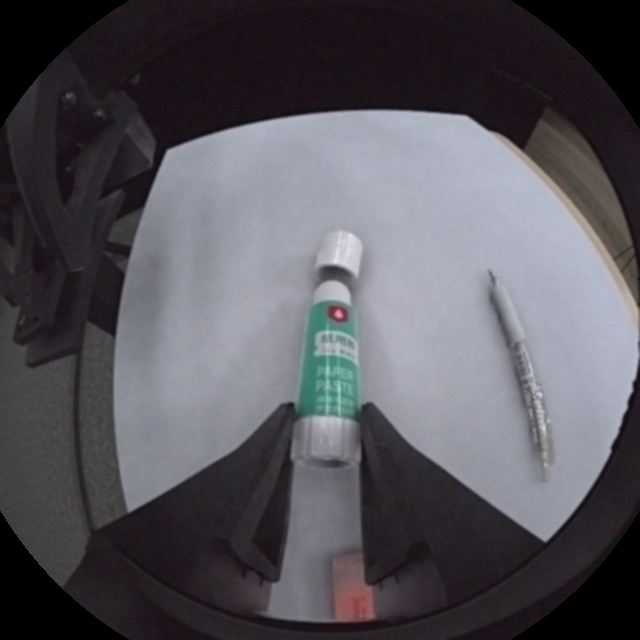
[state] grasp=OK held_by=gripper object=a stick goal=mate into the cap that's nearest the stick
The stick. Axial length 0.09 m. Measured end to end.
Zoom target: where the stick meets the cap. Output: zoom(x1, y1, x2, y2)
zoom(220, 260, 440, 480)
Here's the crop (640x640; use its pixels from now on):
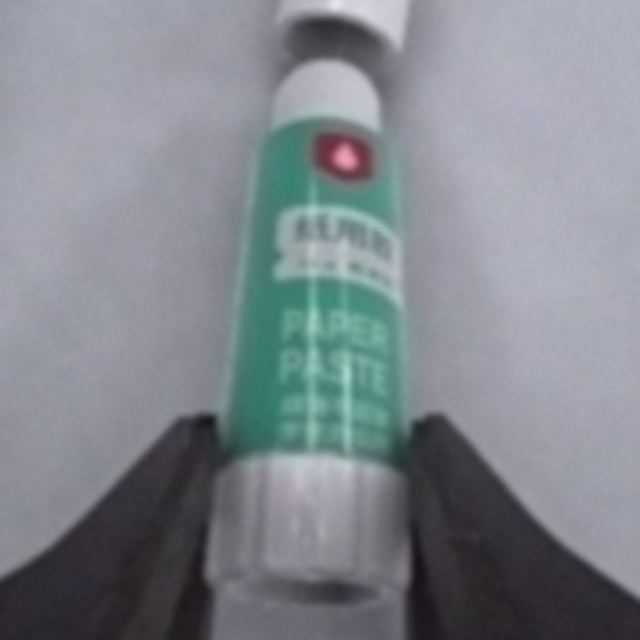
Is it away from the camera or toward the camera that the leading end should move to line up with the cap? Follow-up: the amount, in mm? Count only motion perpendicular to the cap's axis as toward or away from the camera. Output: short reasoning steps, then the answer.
Leading end at (327, 95), cap at (335, 49)
Gap along the axis ≈ 10.1 mm
Pushed straight in, it lands at (337, 52)
Its miss has a component of 2.8 px away from the camera
Scale that way ≈ 2.79 px/mm
Offset = 2.8 / 2.79 = 1.0 mm
=> toward, 1.0 mm
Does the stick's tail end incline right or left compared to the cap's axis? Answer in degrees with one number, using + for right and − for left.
7
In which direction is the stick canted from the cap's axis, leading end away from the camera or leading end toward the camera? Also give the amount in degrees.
away, 19 degrees
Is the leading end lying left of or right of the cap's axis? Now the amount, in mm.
right, 0.5 mm
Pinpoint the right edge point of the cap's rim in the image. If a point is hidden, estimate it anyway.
(387, 61)
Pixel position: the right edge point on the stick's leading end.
(372, 102)
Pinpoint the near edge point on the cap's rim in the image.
(341, 18)
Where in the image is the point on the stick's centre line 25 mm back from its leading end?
(324, 194)
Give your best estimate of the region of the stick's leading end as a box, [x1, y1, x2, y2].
[281, 59, 373, 128]
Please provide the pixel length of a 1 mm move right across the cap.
5.1
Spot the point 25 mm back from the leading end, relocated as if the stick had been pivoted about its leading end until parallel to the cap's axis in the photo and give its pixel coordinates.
(300, 215)
